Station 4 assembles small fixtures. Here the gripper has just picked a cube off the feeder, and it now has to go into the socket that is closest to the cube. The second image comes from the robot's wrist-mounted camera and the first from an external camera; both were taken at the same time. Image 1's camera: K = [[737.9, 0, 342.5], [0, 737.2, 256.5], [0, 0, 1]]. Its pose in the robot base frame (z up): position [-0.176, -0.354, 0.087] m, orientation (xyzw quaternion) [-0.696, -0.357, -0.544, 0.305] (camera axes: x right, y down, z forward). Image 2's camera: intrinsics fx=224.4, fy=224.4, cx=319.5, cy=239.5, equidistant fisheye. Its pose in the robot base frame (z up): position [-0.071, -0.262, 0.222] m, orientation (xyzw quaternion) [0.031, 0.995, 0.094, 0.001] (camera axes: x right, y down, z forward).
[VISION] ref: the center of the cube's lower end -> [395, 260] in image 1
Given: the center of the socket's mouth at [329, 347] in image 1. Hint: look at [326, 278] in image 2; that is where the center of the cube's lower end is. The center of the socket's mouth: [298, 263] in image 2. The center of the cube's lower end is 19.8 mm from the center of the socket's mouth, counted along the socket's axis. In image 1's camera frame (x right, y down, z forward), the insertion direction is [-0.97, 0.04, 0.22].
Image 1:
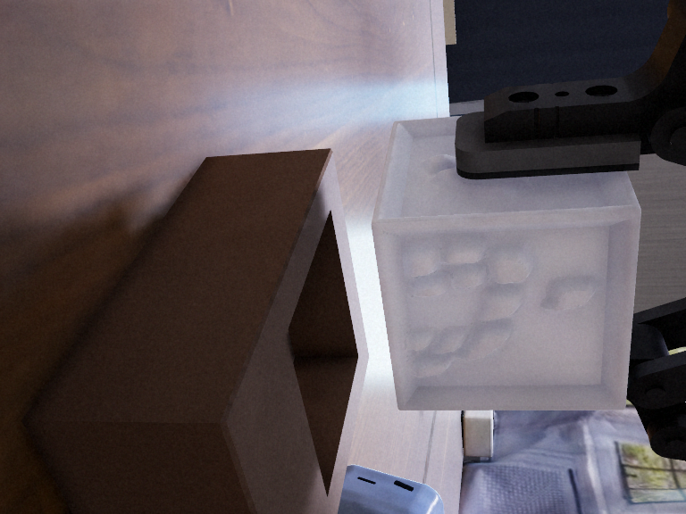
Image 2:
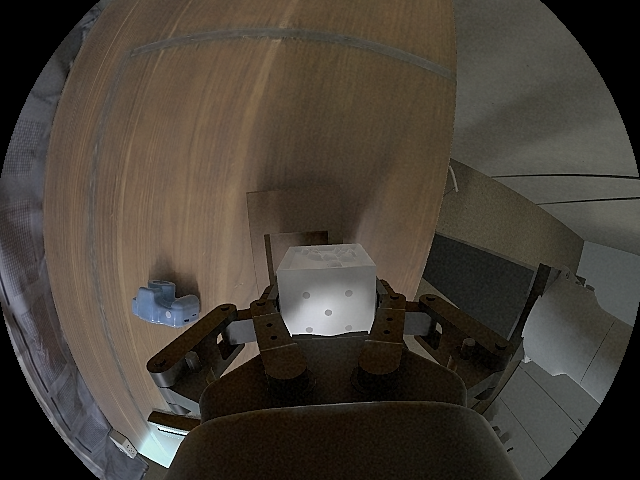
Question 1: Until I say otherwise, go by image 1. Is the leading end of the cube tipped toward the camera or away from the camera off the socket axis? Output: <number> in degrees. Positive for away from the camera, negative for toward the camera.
-1
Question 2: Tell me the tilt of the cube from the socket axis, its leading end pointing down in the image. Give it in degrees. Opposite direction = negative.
0
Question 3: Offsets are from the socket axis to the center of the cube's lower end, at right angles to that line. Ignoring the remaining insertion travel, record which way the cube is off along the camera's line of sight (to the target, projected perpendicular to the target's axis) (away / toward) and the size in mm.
Toward, 8.2 mm
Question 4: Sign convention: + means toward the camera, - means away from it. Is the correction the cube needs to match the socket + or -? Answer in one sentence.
The correction is -.
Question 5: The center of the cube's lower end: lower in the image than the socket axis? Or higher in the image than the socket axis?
higher
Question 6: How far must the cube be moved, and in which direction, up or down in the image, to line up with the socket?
22.4 mm down
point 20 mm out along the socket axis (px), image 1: [403, 347]
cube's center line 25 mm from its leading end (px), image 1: [496, 255]
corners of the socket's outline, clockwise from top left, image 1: [330, 208], [358, 356], [327, 498], [286, 335]
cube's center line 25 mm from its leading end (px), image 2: [327, 292]
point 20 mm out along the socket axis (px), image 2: [296, 271]
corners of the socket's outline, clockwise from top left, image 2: [263, 234], [328, 230], [331, 291], [271, 294]
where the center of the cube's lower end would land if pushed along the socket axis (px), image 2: [325, 270]
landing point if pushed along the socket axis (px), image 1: [319, 262]
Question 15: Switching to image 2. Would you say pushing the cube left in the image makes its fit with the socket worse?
No
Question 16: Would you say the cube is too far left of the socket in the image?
No
